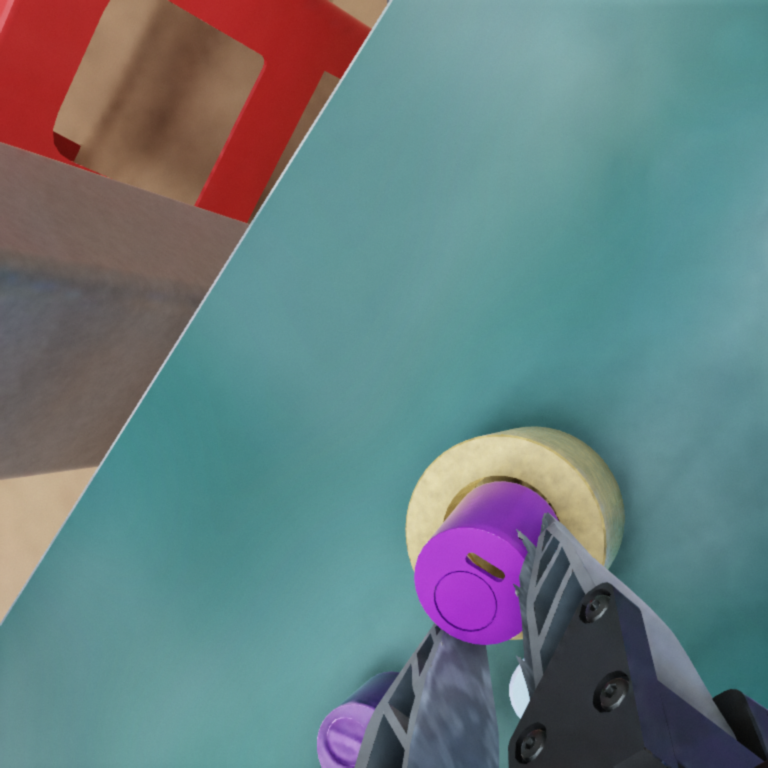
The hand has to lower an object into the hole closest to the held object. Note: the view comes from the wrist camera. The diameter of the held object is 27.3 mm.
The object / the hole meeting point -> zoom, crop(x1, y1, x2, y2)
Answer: crop(380, 390, 650, 660)
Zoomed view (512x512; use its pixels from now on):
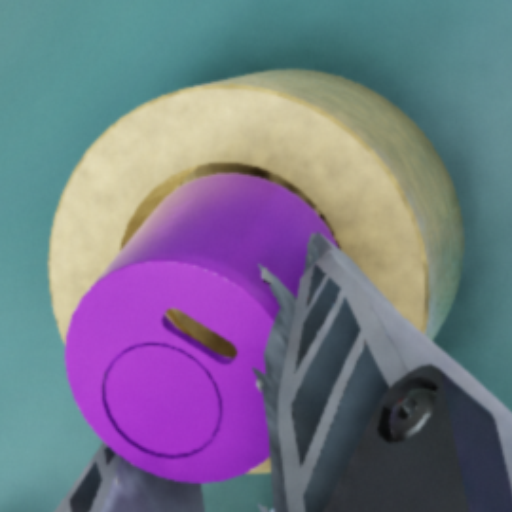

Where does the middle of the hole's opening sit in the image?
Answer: (229, 279)

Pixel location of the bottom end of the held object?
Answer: (240, 271)

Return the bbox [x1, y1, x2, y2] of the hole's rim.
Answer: [118, 162, 346, 395]

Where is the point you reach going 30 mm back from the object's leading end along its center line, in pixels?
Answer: (177, 373)

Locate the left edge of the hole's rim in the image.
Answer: (117, 271)

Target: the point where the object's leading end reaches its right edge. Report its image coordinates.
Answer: (346, 279)

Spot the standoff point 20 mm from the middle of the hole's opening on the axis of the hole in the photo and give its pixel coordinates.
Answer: (189, 307)

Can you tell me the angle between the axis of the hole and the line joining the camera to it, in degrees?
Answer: 17°

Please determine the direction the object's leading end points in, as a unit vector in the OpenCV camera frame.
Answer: [0.37, -0.22, 0.90]

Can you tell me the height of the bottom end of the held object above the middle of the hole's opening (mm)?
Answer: 5 mm

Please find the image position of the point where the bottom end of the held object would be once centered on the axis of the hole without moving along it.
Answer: (219, 286)

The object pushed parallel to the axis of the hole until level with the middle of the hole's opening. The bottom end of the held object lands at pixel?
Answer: (250, 265)

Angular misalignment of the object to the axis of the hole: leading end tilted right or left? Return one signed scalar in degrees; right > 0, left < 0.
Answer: 1

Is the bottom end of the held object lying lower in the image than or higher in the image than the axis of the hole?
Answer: Higher

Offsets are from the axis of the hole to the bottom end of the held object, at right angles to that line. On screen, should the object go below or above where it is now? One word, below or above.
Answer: below

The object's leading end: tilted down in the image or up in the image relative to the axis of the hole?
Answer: Up
